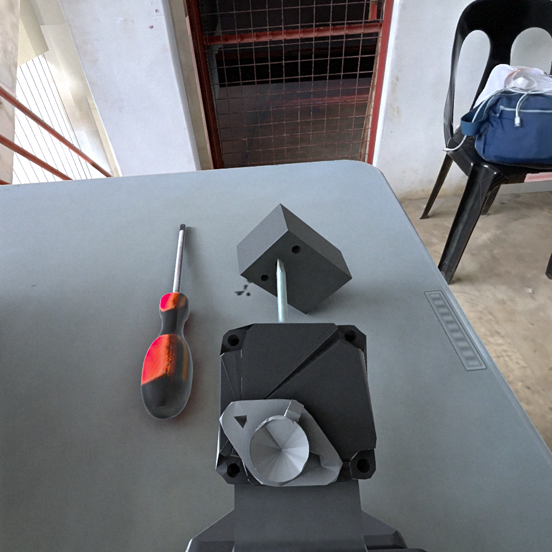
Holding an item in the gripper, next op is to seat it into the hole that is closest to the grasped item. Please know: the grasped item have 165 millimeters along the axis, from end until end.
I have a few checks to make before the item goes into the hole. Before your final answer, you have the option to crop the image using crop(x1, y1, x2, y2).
crop(240, 220, 340, 320)
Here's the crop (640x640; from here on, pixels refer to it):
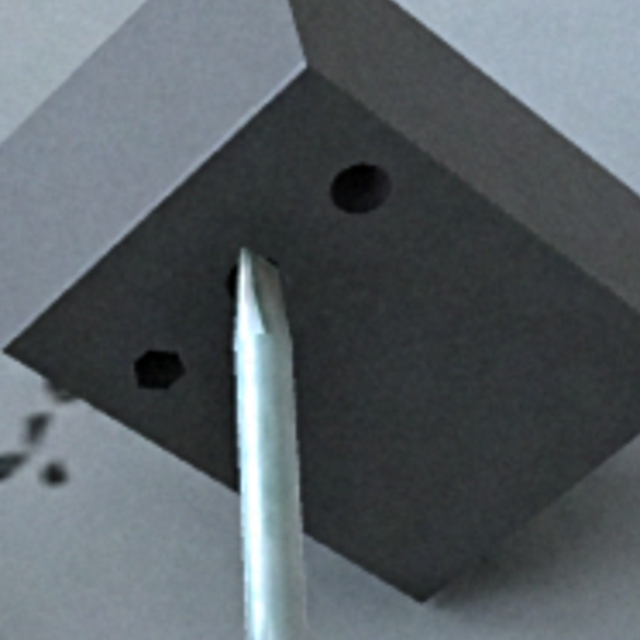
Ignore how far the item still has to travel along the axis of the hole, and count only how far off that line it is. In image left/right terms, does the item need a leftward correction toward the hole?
Yes
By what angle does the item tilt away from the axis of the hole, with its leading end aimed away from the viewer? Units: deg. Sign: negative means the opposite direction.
-9
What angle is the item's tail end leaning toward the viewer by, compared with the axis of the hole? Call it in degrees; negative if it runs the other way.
-9
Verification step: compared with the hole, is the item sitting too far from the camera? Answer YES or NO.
NO
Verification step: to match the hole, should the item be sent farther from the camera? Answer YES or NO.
YES
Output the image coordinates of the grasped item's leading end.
(259, 260)
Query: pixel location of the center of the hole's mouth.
(256, 281)
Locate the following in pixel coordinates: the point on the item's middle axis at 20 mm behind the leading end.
(266, 407)
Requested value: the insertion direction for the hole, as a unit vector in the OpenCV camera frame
[-0.14, -0.65, 0.74]
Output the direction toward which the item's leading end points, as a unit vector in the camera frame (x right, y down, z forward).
[-0.03, -0.78, 0.62]
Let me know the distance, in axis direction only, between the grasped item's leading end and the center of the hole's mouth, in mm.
2.2
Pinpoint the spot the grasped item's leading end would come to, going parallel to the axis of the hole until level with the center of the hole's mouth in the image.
(256, 247)
